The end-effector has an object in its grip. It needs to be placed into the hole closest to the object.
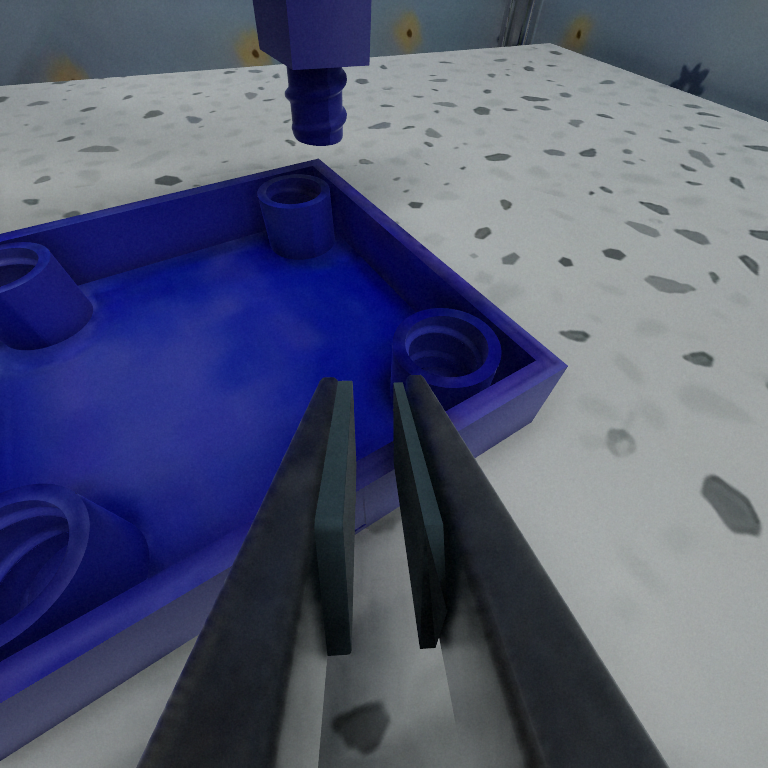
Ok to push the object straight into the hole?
Not yet. Tilt the object's upper end 4 deg left, pivoting on its bottom. Shift the object 13.9 mm left and 2.5 mm toward the camera. Then slide it straight in.

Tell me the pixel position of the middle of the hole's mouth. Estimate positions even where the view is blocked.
[293, 190]

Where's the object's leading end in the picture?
[318, 137]

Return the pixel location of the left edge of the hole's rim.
[265, 192]

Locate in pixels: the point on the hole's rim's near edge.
[295, 204]

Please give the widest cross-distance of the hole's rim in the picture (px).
56

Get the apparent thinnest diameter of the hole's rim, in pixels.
26

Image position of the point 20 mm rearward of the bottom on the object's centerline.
[314, 76]

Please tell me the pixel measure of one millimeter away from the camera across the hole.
1.0

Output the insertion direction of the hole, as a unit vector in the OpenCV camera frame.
[-0.01, 0.60, 0.80]

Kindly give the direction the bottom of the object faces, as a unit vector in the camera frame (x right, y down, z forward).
[-0.07, 0.62, 0.78]

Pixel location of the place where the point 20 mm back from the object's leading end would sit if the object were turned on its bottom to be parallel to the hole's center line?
[311, 76]

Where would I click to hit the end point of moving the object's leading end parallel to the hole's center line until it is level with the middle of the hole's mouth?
[323, 185]

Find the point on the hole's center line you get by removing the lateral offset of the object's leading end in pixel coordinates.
[285, 141]
